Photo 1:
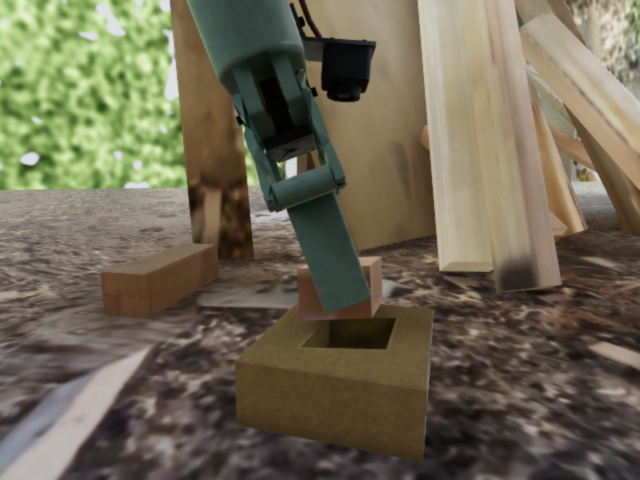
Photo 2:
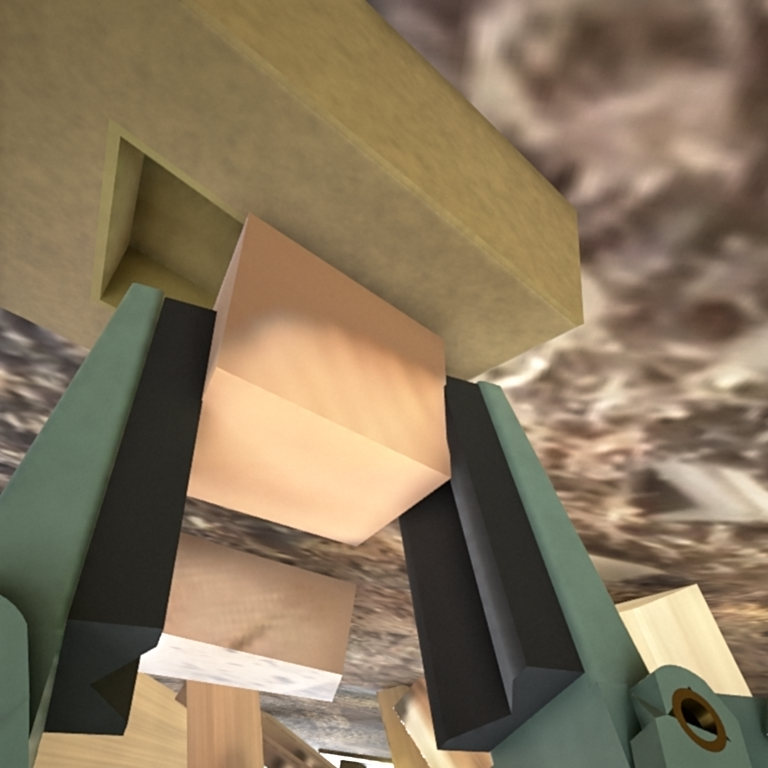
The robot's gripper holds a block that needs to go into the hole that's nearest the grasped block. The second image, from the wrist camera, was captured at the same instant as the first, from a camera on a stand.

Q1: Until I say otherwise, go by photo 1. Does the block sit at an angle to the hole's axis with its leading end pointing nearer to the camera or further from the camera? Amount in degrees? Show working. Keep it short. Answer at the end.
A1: If it were straight, the block would be seen about 70° from end-on
It's seen about 76° from end-on
Its rear end leans 76 - 70 = 6° further from the camera, so its leading end points nearer to the camera
Answer: nearer, 6 degrees

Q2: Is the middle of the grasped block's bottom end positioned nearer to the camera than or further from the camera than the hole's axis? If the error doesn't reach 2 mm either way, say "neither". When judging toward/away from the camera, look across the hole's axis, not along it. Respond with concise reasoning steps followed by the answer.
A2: Photo 1: leading end at (344, 309), hole at (352, 331)
Photo 2: leading end at (317, 342), hole at (220, 296)
Let g be the gap along the axis, d the offset away from photo 1's camera, and s the offset to the right in photo 1
s ≈ -4.5 mm
In photo 1 it looks 11.0 mm out along the axis: 0.92 g + 0.39 d = 11.0
In photo 2 it looks 17.8 mm across the axis (right is positive): 1.0 d - 0.05 s = 17.8
Solving: g = 4.5 mm, d = 17.6 mm
Answer: further

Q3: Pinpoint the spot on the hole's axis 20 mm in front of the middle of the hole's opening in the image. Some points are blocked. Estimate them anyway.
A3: (353, 292)

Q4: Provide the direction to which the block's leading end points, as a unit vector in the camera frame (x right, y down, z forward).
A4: [0.04, 1.00, 0.08]

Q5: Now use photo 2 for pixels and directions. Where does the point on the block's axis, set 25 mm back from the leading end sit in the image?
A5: (304, 473)

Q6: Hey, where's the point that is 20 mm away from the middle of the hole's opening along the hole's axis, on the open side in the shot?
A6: (184, 391)

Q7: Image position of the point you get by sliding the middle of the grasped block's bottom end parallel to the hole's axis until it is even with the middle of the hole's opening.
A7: (322, 322)

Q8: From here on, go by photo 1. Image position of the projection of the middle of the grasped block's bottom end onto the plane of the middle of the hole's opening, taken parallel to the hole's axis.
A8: (344, 318)
